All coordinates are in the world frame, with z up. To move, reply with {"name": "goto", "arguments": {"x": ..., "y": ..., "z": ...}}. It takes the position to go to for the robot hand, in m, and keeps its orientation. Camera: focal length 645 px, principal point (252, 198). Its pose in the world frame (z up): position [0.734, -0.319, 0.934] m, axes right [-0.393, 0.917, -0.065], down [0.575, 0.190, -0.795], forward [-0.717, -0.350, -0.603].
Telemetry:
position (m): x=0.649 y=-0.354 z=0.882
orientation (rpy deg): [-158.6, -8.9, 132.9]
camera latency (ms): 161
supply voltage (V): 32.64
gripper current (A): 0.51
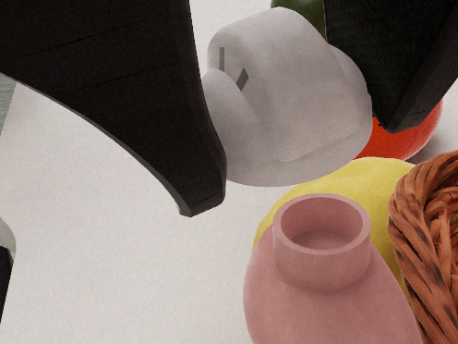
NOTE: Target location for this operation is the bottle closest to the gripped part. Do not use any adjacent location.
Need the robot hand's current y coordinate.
-0.354
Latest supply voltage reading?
32.64 V
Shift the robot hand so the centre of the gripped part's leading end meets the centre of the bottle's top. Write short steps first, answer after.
Now at x=0.649 y=-0.354 z=0.882
Move by x=-0.010 y=0.003 z=-0.025
x: 0.649 - 0.010 = 0.639
y: -0.354 + 0.003 = -0.351
z: 0.882 - 0.025 = 0.857
Final answer: {"name": "goto", "arguments": {"x": 0.639, "y": -0.351, "z": 0.857}}
